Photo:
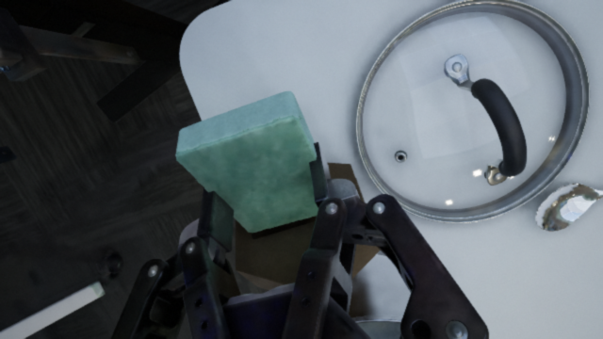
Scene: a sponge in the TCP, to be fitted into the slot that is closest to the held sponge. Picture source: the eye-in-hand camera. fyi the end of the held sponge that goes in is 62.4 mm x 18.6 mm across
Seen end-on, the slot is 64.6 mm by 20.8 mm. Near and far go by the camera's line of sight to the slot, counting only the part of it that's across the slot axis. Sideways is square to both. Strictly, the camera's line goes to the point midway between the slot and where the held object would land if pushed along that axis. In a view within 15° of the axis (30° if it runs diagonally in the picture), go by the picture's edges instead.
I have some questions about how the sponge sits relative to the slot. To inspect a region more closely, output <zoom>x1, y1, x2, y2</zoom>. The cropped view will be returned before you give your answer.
<zoom>200, 70, 410, 280</zoom>
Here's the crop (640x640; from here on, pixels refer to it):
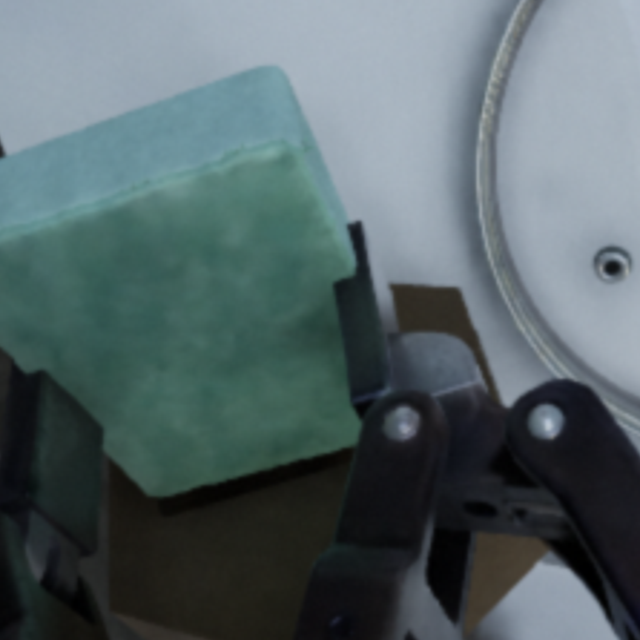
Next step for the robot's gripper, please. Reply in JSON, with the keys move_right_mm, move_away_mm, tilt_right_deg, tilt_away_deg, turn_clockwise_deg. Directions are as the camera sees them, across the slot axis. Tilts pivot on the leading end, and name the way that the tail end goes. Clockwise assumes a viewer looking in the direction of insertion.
{"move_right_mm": 0.5, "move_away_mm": 1.6, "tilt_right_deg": -1, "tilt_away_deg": 2, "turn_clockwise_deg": -2}
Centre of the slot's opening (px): (291, 439)
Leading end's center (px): (285, 434)
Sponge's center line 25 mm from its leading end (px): (241, 369)
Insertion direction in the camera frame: [0.34, 0.60, 0.72]
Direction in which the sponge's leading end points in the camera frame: [0.32, 0.59, 0.74]
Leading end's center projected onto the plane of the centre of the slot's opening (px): (293, 446)
